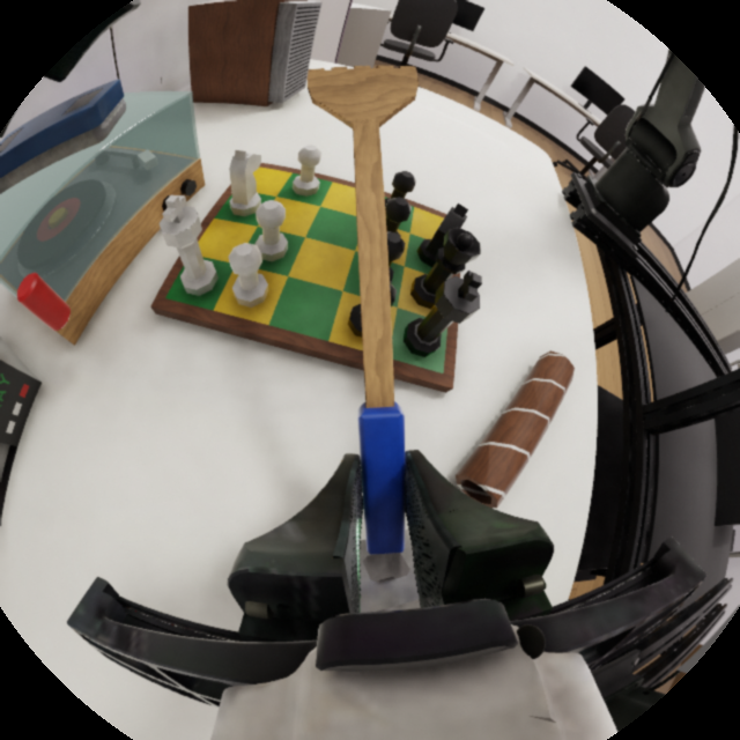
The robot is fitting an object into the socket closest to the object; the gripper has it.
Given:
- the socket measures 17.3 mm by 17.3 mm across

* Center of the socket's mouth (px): [386, 565]
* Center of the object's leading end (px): [385, 545]
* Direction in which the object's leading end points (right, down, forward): [0.05, 0.99, 0.16]
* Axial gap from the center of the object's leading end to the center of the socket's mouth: 0.0051 m
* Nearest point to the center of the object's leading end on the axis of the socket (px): [386, 558]
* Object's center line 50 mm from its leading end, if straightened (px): [383, 445]
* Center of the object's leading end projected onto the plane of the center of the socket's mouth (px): [385, 553]

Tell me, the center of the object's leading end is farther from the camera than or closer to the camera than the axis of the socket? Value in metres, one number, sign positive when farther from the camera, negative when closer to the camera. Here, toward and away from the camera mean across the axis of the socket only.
0.0081

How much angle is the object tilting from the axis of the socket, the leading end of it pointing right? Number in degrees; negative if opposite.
1

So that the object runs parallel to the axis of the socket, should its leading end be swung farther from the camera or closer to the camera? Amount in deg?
Farther, 1 degree

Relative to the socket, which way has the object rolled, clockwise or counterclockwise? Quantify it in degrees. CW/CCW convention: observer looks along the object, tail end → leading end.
Clockwise, 16 degrees

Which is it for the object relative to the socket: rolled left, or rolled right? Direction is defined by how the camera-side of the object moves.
Left
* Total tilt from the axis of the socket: 1 degree
